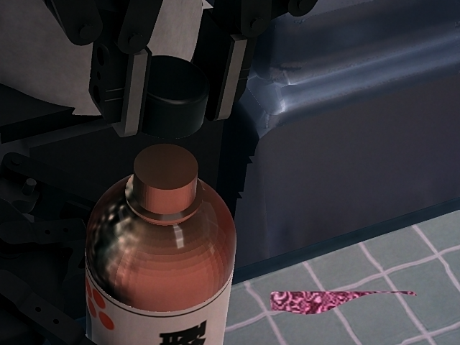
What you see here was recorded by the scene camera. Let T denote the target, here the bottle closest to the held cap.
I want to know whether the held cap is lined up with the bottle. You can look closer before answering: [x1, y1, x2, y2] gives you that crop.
[90, 40, 290, 240]
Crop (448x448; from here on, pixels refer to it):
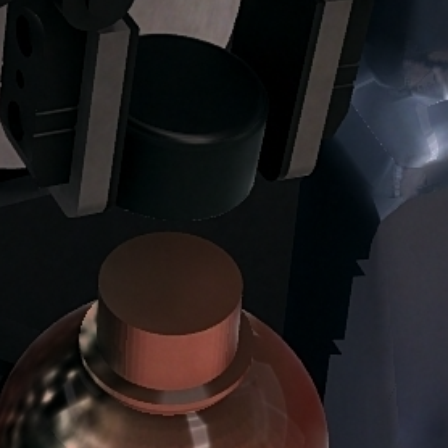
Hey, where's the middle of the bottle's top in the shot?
(170, 282)
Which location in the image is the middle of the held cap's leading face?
(163, 162)
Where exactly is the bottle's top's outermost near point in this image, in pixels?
(167, 335)
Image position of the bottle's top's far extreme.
(173, 231)
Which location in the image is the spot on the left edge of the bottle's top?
(97, 278)
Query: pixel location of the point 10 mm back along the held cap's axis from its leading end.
(173, 115)
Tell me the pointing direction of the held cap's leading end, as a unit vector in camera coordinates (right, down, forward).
[-0.20, 0.74, 0.64]
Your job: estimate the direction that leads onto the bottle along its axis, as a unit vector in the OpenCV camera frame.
[-0.09, 0.69, 0.72]
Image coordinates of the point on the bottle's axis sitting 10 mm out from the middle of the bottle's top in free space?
(173, 241)
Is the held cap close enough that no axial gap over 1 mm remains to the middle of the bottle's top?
No
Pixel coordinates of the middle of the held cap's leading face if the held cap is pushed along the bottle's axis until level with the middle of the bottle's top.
(157, 268)
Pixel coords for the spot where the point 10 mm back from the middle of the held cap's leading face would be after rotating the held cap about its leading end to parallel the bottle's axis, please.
(166, 117)
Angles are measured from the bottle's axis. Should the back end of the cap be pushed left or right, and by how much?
Left, 6°
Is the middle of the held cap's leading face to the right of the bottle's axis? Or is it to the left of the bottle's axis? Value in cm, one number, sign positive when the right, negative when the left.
-0.24
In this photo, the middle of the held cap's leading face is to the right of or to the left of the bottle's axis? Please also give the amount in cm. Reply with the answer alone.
0.24 cm left
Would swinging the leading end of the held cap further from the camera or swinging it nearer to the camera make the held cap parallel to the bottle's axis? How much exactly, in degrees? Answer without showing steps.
5° further
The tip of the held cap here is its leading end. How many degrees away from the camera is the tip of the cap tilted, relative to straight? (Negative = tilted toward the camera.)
-5°
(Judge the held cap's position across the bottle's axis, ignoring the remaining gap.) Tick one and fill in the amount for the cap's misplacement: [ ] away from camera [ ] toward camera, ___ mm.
Away from camera, 3.3 mm
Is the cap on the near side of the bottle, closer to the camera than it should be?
No
